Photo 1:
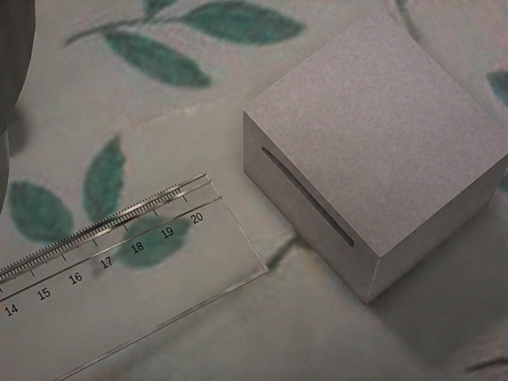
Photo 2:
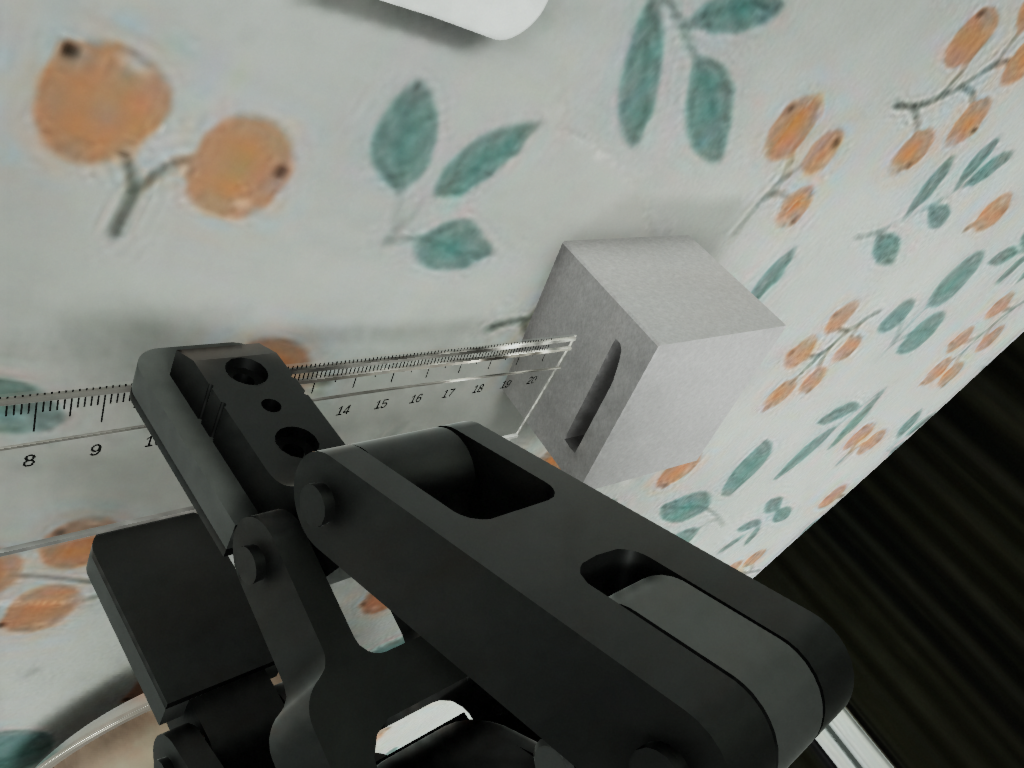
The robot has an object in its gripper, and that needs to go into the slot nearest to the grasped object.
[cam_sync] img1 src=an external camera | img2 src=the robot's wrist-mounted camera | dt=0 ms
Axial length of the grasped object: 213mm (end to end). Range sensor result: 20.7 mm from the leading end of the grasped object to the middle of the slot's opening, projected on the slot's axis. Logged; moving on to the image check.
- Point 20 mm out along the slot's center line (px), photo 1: x=255, y=235
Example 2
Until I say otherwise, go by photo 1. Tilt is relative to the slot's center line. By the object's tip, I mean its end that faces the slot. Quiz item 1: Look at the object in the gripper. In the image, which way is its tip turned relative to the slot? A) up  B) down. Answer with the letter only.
B
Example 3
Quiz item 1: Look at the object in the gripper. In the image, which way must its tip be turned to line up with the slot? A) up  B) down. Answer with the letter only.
A
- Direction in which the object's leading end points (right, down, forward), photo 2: [0.68, -0.11, 0.72]
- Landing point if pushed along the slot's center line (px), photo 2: x=602, y=378
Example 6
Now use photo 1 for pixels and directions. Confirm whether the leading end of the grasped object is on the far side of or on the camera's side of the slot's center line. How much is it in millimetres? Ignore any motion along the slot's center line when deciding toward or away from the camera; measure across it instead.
Far side, 2.8 mm
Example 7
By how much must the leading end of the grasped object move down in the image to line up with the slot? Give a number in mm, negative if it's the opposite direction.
6.9
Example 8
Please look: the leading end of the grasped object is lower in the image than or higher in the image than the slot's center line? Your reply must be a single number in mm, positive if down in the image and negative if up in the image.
-6.9
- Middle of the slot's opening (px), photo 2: x=594, y=398
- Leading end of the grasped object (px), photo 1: x=237, y=219
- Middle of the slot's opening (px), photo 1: x=307, y=194
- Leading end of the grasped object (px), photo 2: x=545, y=388
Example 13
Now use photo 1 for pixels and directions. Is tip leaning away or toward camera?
away
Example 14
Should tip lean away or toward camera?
toward
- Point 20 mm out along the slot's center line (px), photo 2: x=540, y=409
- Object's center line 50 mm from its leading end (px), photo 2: x=404, y=413
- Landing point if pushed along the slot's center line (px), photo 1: x=290, y=177
